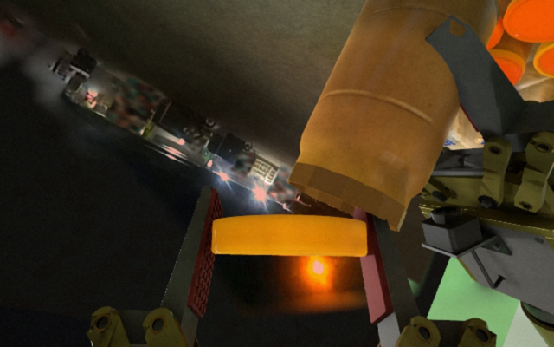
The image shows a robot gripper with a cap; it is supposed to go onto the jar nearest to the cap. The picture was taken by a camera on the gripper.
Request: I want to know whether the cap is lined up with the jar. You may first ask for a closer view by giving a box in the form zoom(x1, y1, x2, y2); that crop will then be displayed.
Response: zoom(160, 27, 480, 347)
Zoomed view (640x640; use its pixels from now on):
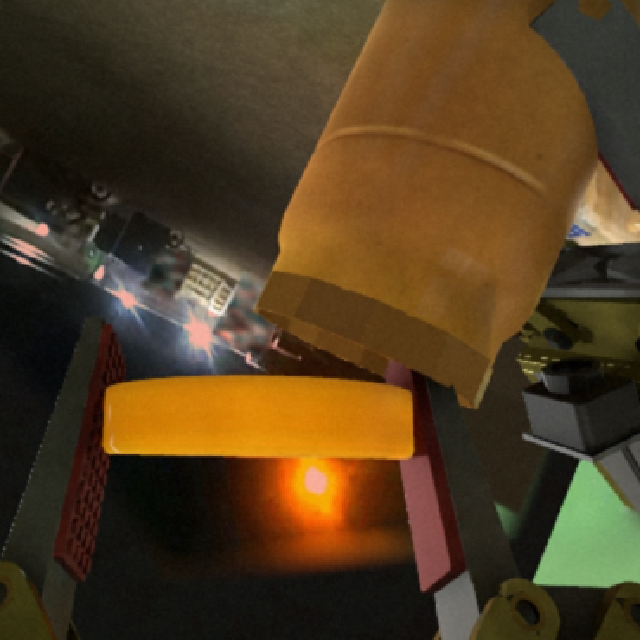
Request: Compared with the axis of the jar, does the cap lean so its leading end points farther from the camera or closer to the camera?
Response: Farther
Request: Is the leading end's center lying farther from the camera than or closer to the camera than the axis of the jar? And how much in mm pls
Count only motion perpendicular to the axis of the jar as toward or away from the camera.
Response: Hard to tell from this view: somewhere between 29.0 mm closer and 10.0 mm closer. I'd look again from closer, or from another side.
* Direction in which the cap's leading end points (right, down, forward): [0.02, -0.96, 0.28]
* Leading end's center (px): (256, 396)
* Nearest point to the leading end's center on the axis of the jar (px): (326, 426)
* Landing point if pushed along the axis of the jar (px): (292, 319)
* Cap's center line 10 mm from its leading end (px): (256, 437)
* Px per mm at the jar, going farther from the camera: 0.4
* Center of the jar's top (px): (357, 358)
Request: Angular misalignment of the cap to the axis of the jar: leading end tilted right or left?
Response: Left
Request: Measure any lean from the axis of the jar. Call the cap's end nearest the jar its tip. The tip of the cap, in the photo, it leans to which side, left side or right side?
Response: left
